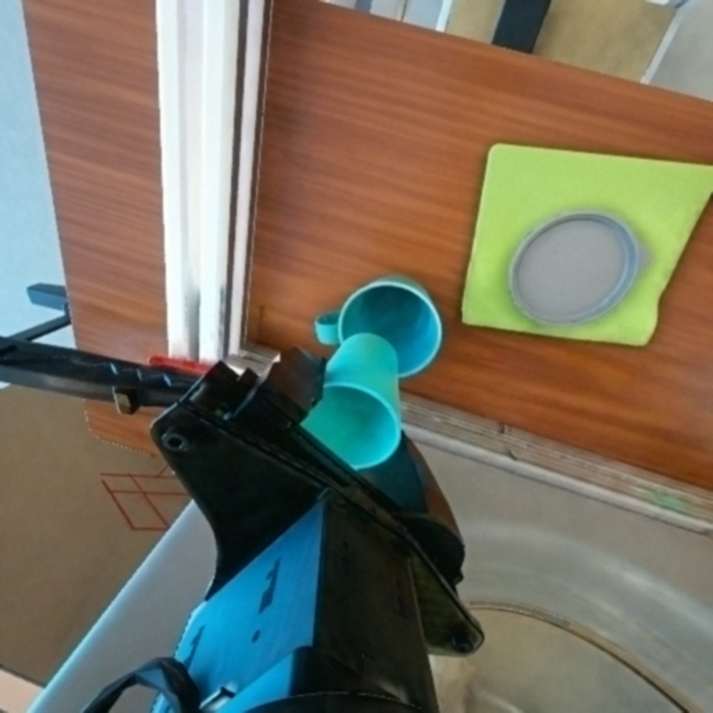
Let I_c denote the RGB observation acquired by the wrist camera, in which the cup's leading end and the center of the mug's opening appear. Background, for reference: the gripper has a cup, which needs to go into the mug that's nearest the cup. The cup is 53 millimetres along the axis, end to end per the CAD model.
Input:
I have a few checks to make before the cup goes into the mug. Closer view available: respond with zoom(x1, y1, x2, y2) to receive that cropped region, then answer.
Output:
zoom(230, 230, 480, 480)
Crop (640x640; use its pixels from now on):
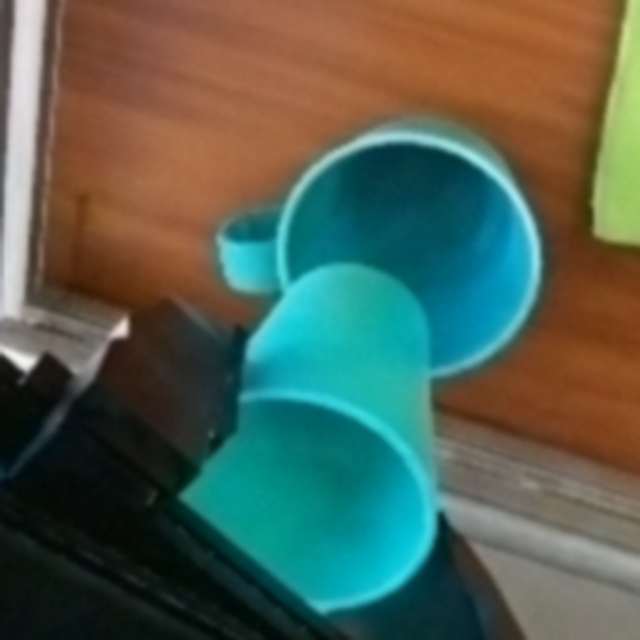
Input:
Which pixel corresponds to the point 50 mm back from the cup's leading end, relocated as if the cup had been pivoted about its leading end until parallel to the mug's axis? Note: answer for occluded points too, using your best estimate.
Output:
[294, 480]
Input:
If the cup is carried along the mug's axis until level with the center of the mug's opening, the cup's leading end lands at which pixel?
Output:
[374, 274]
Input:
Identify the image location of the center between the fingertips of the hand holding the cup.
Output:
[291, 479]
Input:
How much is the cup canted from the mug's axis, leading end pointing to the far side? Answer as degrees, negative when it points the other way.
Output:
-2.7
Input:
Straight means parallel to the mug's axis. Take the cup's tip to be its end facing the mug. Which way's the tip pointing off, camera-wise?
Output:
Toward the camera.
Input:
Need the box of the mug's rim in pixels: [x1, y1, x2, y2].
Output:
[284, 143, 532, 373]
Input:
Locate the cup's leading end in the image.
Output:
[352, 330]
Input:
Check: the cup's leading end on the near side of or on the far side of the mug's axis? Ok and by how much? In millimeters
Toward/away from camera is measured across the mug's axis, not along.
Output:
Far side, 4.5 mm
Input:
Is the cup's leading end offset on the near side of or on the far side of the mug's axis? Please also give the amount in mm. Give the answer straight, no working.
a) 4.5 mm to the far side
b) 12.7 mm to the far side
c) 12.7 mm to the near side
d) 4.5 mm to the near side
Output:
a
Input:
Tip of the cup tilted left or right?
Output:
Left
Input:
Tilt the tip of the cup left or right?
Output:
Right
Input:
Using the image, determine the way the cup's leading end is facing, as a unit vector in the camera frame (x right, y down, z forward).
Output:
[0.19, -0.49, 0.85]
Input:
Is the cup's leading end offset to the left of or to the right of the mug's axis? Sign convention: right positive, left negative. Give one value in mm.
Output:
-5.7
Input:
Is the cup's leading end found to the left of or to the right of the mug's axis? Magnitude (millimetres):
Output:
Left, 5.7 mm
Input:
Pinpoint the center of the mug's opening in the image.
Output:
[404, 265]
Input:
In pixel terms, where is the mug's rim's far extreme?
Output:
[368, 365]
